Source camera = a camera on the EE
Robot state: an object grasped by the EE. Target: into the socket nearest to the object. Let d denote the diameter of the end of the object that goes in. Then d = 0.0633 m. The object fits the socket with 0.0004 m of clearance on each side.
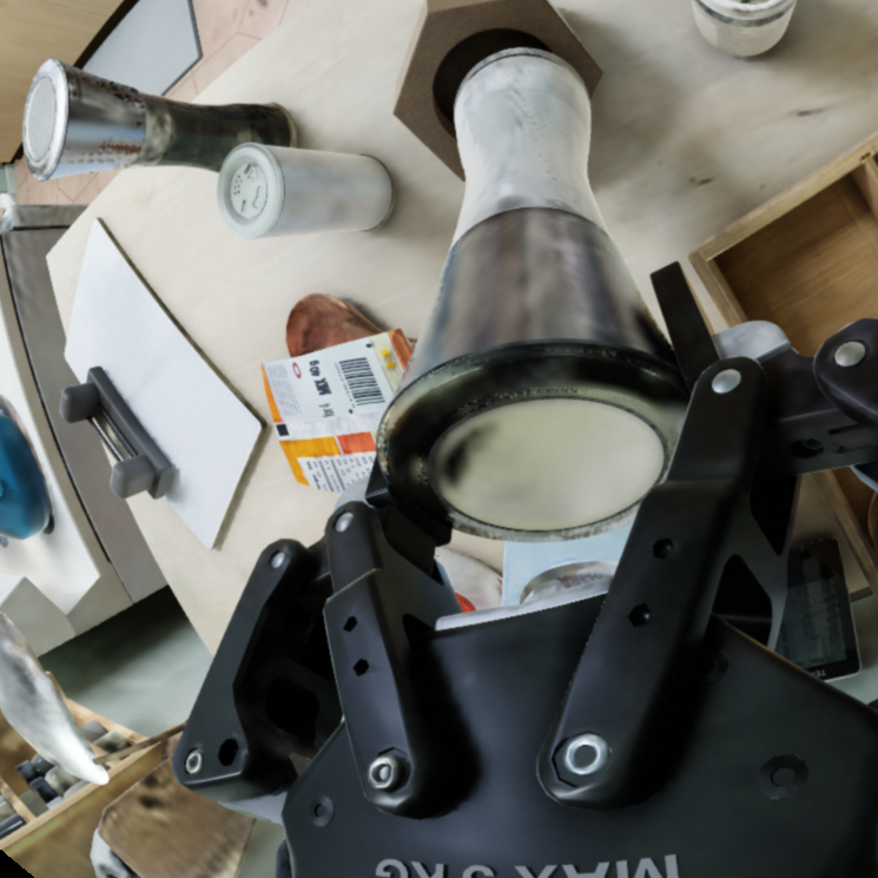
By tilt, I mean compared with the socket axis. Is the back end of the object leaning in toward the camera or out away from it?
toward

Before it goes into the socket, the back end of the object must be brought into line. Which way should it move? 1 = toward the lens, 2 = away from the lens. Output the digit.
2

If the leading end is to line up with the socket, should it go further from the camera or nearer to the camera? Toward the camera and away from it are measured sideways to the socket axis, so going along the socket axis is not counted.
nearer

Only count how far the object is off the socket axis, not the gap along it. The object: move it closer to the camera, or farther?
Closer

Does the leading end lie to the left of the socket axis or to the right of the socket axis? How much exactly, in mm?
7 mm right

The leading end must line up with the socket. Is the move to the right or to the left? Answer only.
left

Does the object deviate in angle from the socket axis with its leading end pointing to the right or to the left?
right

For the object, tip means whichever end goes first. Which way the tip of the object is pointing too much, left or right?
It points too much to the right.

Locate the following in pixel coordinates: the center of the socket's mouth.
(498, 92)

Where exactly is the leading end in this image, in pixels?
(522, 113)

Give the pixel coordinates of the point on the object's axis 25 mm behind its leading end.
(523, 134)

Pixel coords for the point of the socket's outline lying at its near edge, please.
(476, 32)

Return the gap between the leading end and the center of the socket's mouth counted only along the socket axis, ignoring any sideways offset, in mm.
17

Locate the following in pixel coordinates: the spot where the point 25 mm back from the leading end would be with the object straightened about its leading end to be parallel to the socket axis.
(531, 137)

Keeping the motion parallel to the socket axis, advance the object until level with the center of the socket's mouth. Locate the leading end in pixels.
(517, 100)

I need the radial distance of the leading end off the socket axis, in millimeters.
10
